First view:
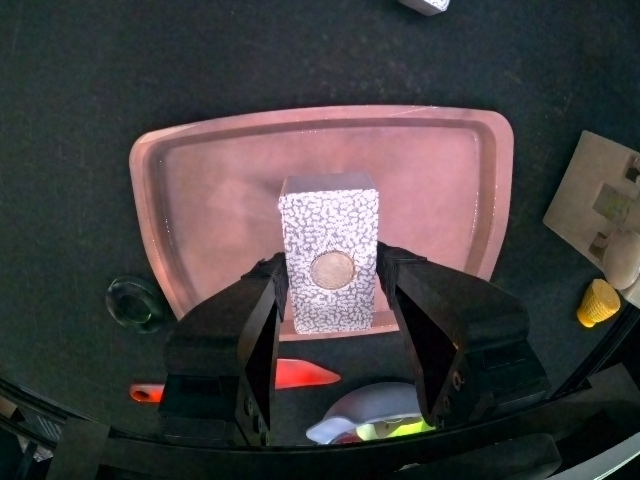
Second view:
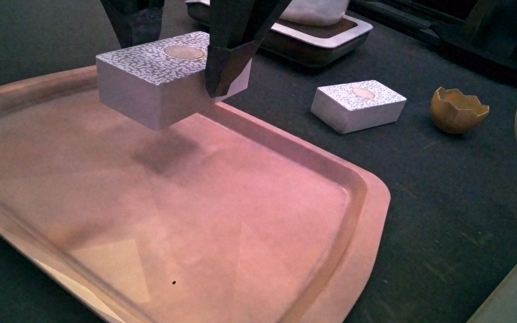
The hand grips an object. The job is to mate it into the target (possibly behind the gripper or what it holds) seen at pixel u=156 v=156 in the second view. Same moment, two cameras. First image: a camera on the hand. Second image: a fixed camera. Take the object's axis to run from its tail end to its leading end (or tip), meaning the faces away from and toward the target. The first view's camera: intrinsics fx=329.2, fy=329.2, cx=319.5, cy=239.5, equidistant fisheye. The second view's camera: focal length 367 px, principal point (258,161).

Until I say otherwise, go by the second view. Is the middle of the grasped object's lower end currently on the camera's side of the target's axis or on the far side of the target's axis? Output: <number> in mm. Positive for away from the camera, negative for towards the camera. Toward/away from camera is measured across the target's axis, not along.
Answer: 11.9
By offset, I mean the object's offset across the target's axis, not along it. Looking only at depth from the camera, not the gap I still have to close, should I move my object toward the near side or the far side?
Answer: Toward the near side.
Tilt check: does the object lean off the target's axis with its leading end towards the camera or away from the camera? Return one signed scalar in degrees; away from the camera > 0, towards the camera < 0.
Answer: -1.0
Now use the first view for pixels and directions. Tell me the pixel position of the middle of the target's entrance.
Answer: (326,243)
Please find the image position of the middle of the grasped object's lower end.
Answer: (329,246)
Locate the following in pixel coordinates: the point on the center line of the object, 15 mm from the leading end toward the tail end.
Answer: (331,264)
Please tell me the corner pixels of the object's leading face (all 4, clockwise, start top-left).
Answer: (283,175), (369,171), (366,302), (297,306)
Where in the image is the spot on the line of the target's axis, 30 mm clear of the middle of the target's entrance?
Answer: (330,272)
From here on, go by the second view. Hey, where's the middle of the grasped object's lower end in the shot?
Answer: (181,93)
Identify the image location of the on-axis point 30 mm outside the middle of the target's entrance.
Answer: (158,105)
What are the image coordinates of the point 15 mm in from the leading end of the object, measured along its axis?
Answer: (182,65)
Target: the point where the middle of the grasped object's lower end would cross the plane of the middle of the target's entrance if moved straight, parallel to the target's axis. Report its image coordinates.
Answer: (177,145)
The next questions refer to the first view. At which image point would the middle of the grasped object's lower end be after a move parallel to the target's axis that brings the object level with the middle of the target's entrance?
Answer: (324,217)
